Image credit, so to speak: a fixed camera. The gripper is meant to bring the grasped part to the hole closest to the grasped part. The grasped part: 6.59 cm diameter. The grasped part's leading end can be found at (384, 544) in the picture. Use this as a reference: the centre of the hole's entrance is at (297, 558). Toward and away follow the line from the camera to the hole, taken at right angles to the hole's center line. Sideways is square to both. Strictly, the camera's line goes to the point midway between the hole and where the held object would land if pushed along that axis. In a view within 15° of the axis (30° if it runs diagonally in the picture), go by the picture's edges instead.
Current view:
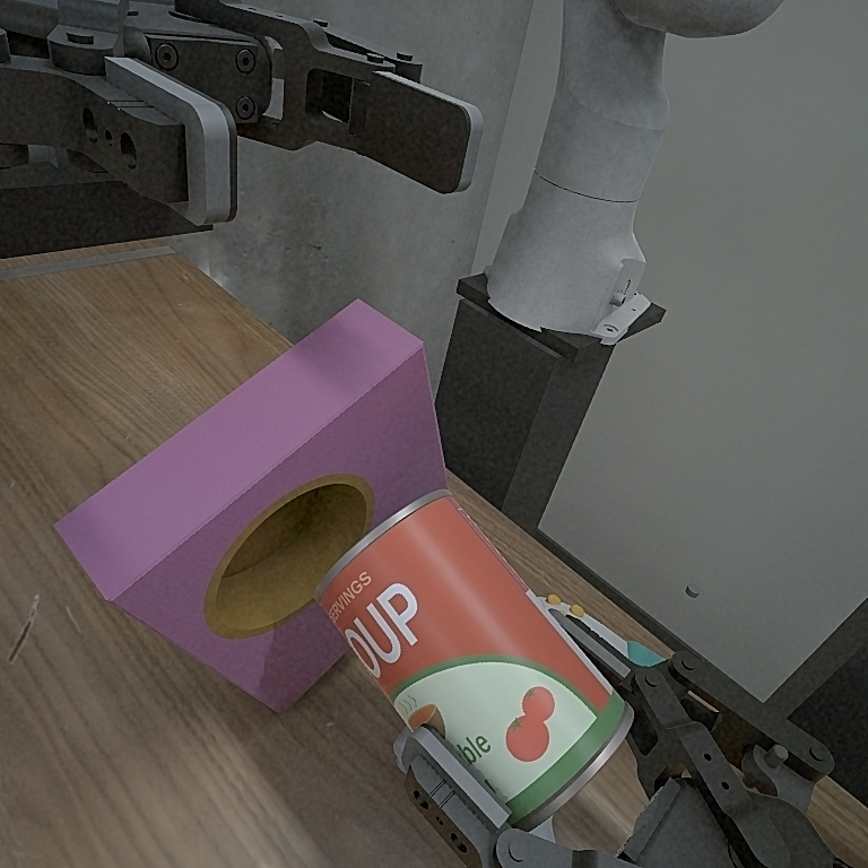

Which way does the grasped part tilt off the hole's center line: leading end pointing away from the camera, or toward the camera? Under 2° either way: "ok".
Toward
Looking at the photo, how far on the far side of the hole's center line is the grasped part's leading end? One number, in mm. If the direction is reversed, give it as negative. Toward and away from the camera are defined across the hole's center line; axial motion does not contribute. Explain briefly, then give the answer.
Leading end at (384, 544), hole at (297, 558)
Gap along the axis ≈ 14.4 mm
Pushed straight in, it lands at (359, 522)
Its miss has a component of 19.6 px away from the camera
Scale that way ≈ 1.24 px/mm
Offset = 19.6 / 1.24 = 15.8 mm
=> +15.8
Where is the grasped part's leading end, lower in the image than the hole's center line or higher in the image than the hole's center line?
Higher
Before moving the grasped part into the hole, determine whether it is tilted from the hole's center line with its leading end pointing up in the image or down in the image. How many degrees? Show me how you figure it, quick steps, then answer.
Leading end at (384, 544)
50 mm back along its center line: (466, 650)
If it were straight, that would be at (478, 631)
The difference has a component of 20.5 px down in the image
At about 2.83 px/mm, that's 20.5 / 2.83 = 7.2 mm
Its tail end leans asin(7.2 / 50) = 8° that way, so its leading end points up in the image
=> Up, 8°
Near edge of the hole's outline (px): (258, 526)
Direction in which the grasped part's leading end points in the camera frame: [-0.63, -0.73, 0.28]
